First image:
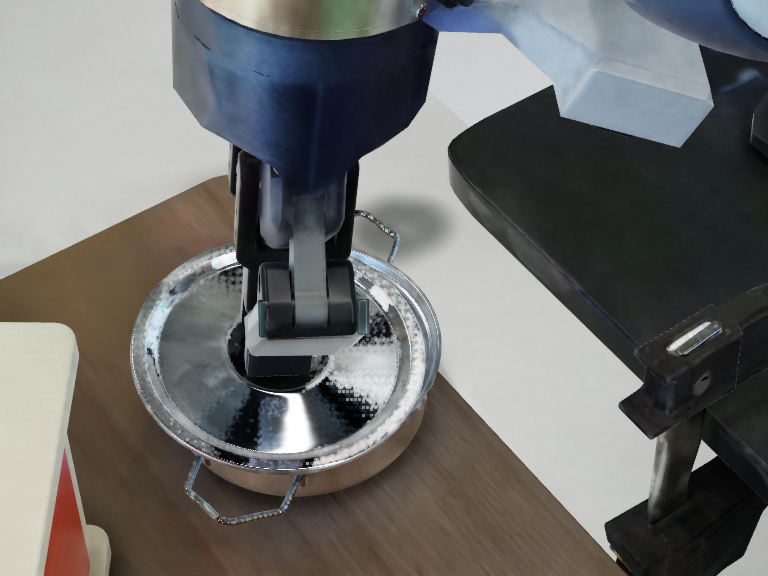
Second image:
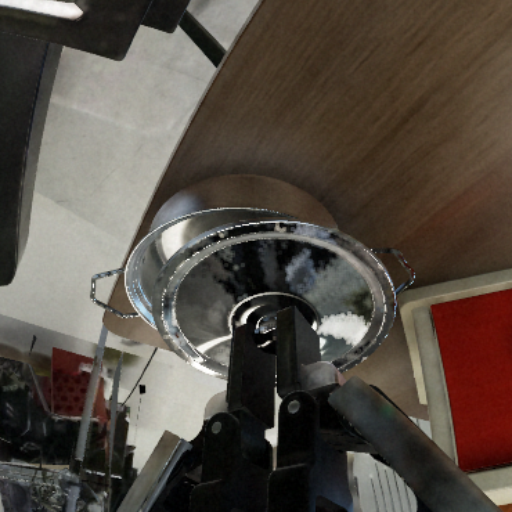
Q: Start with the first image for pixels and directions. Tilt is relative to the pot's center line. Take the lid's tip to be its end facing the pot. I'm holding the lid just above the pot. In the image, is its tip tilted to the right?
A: No

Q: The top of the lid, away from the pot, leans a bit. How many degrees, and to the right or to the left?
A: 6° to the right

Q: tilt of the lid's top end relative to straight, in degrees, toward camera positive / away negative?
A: +4°

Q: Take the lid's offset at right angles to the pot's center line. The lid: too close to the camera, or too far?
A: Too close

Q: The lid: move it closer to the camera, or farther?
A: Farther

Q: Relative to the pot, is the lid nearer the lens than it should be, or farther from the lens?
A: Nearer

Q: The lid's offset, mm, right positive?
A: -6 mm
